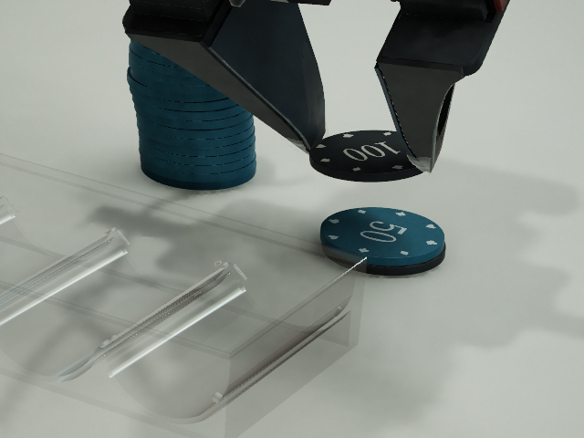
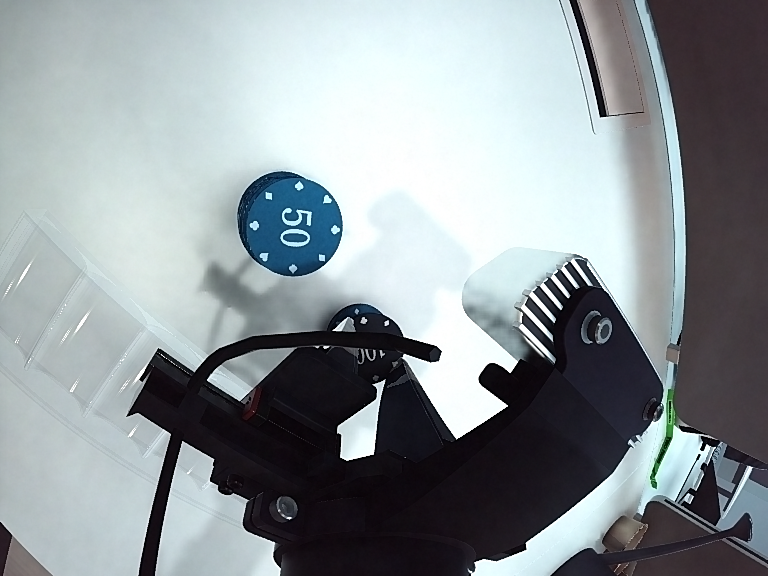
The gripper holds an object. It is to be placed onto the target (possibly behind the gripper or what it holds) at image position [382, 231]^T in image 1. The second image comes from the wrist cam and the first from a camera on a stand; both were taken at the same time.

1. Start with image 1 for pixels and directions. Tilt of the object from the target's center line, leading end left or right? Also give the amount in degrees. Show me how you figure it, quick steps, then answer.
Leading end at (372, 160)
10 mm back along its center line: (372, 129)
If it were straight, that would be at (374, 129)
The difference has a component of 2.7 px left
At about 3.29 px/mm, that's 2.7 / 3.29 = 0.8 mm
Its tail end leans asin(0.8 / 10) = 5° that way, so its leading end points right
Final answer: Right, 5°
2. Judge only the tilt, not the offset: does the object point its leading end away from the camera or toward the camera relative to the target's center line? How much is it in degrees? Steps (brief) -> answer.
Leading end at (372, 160)
10 mm back along its center line: (372, 129)
If it were straight, that would be at (374, 129)
The difference has a component of 0.3 px away from the camera
At about 1.18 px/mm, that's 0.3 / 1.18 = 0.3 mm
Its tail end leans asin(0.3 / 10) = 2° that way, so its leading end points toward the camera
Final answer: Toward, 2°
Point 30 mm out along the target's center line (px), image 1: (389, 141)
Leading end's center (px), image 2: (368, 348)
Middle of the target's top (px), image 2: (359, 338)
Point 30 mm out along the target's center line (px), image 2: (381, 357)
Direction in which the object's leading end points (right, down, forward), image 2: [-0.34, -0.16, 0.93]
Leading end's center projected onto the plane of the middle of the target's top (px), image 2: (352, 334)
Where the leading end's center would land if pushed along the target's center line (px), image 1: (367, 228)
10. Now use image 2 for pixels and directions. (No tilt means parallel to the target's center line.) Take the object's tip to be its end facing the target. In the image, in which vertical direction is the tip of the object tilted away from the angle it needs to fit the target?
Down
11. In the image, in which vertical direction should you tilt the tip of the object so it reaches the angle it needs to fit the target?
Up
